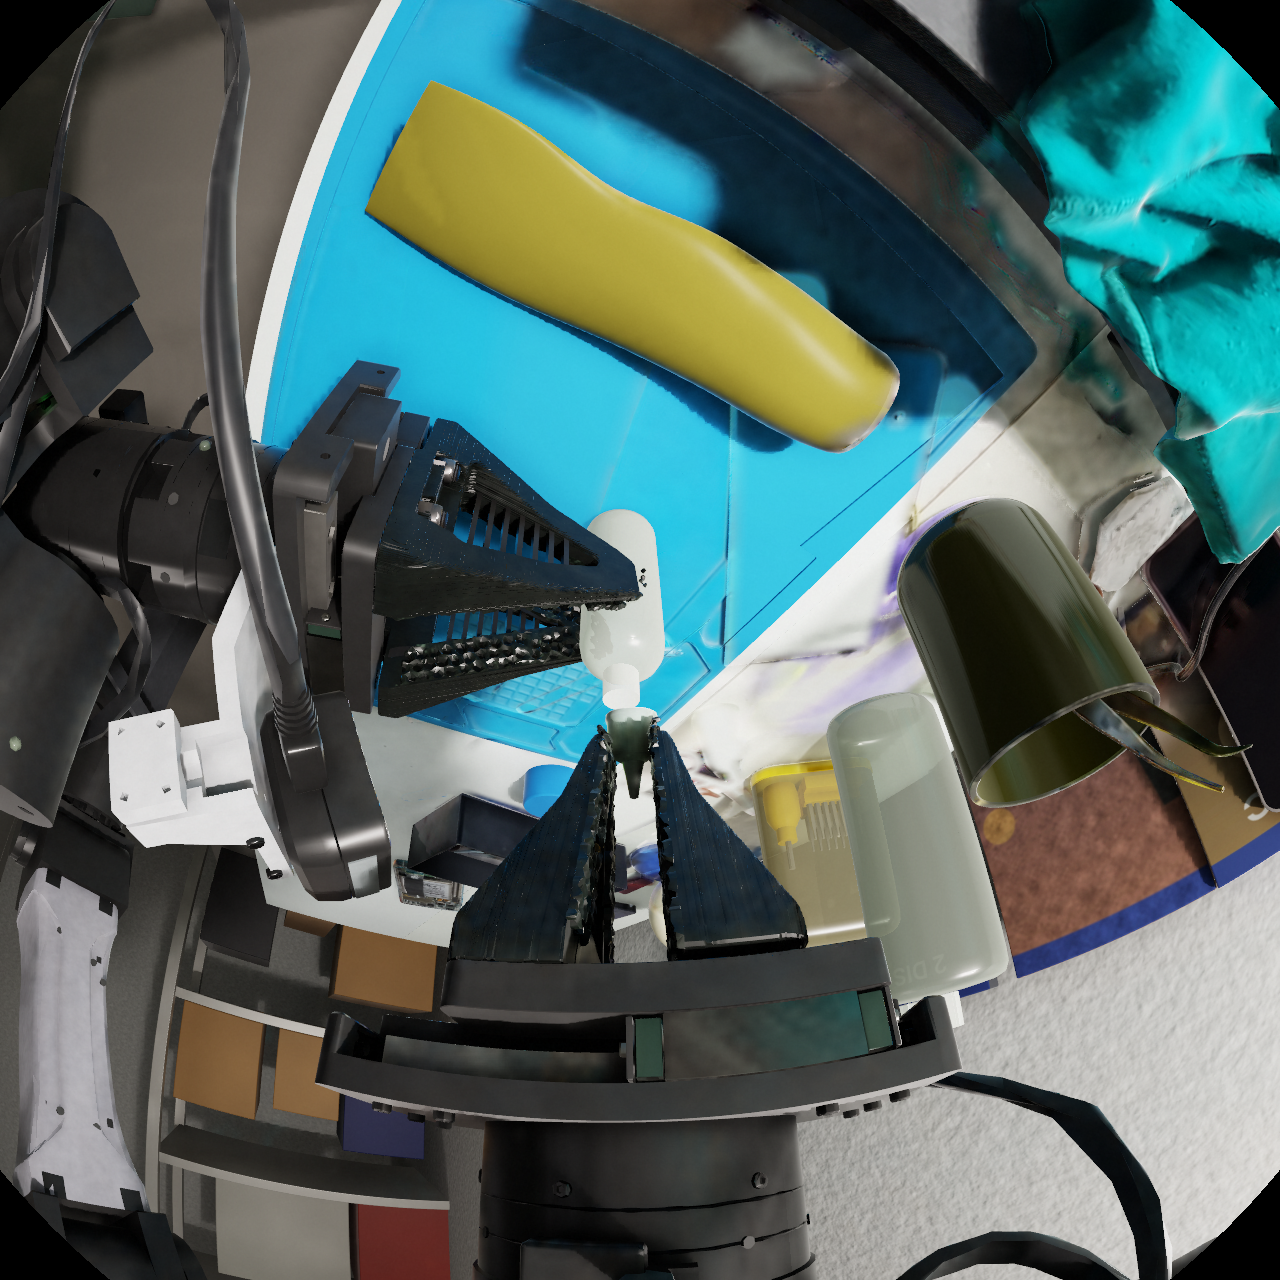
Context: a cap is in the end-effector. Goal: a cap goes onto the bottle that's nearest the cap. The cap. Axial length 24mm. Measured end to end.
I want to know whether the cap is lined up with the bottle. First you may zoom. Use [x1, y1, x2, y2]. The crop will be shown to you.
[580, 660, 730, 810]
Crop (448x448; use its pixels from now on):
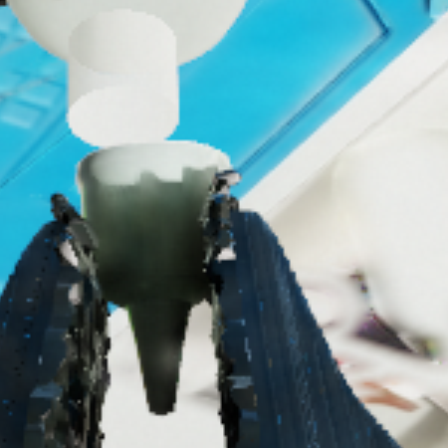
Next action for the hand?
Swing the cap's back end 14 degrees toward the viewer, pivoting on its leading end. Move the cap 3 mm to the left and 1 mm toward the viewer. Then guide it straight on.
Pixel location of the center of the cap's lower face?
(153, 166)
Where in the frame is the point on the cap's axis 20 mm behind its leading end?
(161, 371)
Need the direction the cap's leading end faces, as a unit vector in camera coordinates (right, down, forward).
[-0.04, -0.89, 0.45]
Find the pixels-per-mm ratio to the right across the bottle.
10.3
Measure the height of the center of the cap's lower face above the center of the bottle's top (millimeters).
5 mm
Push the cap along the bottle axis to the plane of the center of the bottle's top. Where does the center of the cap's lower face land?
(152, 121)
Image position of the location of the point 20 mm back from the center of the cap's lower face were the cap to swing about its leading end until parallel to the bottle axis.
(158, 352)
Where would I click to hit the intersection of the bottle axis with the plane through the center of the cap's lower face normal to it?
(123, 164)
